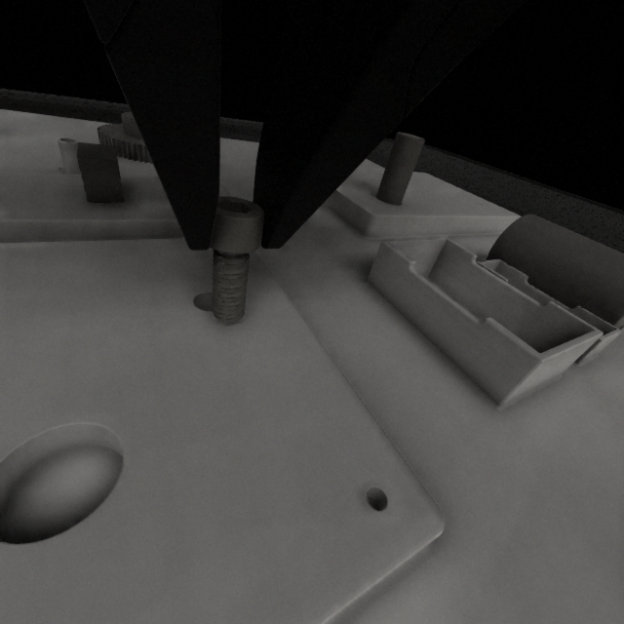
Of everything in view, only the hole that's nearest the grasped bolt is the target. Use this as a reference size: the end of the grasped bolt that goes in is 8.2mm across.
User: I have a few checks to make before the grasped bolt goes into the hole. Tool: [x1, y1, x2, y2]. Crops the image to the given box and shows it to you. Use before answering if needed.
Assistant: [130, 210, 320, 400]
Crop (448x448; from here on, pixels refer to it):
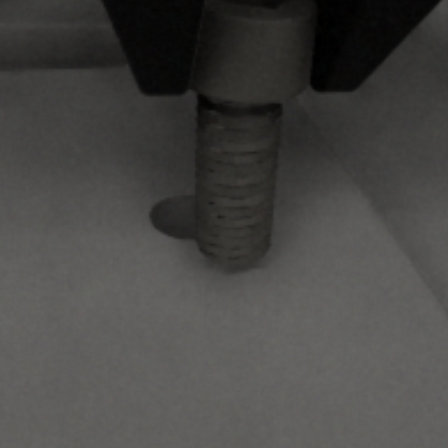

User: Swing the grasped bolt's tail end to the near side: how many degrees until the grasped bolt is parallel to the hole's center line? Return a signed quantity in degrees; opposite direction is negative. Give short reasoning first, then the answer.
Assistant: Leading end at (232, 242)
20 mm back along its center line: (241, 76)
If it were straight, that would be at (241, 79)
The difference has a component of 2.7 px to the far side
At about 4.8 px/mm, that's 2.7 / 4.8 = 0.6 mm
Its tail end leans asin(0.6 / 20) = 2° that way, so its leading end points to the near side
Final answer: 2

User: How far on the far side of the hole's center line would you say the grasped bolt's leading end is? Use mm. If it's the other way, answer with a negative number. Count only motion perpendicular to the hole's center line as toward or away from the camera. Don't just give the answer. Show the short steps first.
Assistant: Leading end at (232, 242), hole at (190, 215)
Gap along the axis ≈ 2.3 mm
Pushed straight in, it lands at (231, 257)
Its miss has a component of 41.3 px to the near side
Scale that way ≈ 5.33 px/mm
Offset = 41.3 / 5.33 = 7.7 mm
Final answer: -7.7

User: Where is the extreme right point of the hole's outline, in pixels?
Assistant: (229, 216)

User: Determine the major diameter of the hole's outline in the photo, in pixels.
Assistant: 78 px

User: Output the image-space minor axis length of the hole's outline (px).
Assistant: 45 px

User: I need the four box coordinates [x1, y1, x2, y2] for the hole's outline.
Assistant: [150, 193, 229, 238]
